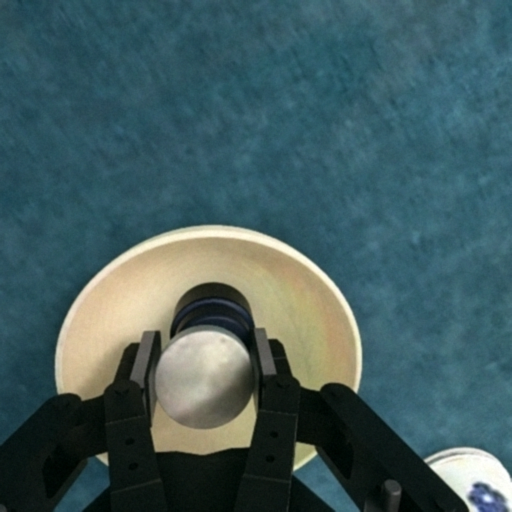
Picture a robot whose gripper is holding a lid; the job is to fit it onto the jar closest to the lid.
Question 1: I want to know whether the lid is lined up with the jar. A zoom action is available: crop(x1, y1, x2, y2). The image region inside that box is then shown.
crop(140, 250, 310, 420)
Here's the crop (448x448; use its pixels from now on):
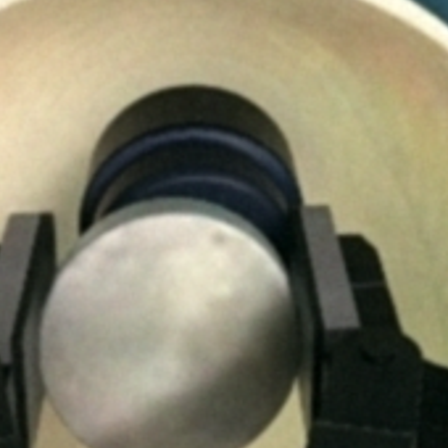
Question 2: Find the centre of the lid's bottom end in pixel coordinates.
(172, 319)
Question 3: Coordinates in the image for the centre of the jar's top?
(193, 265)
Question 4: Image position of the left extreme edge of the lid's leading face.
(45, 321)
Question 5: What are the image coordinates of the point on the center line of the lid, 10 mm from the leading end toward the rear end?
(171, 339)
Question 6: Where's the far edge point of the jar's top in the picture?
(192, 353)
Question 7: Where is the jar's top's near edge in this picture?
(194, 172)
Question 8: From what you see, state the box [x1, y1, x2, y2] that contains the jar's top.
[90, 173, 295, 351]
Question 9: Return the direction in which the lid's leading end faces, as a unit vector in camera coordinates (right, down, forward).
[-0.10, -0.05, 0.99]
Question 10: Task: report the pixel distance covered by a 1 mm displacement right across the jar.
6.0
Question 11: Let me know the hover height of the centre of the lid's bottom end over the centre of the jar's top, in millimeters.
7.5 mm
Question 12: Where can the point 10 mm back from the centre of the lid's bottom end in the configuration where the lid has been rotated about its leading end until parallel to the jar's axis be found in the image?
(171, 356)
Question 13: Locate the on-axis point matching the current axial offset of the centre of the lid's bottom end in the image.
(193, 289)
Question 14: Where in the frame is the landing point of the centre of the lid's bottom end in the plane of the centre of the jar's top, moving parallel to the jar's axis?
(172, 294)
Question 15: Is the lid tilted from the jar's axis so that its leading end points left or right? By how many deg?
0.0°
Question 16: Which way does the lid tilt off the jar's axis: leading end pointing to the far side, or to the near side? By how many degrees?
Far side, 15.6°
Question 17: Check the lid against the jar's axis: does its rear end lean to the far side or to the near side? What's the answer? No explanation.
Near side
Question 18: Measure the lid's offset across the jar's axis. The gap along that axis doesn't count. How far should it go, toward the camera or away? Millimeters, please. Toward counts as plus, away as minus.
+5.5 mm
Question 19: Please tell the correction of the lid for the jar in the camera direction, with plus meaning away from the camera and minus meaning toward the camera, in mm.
-5.5 mm
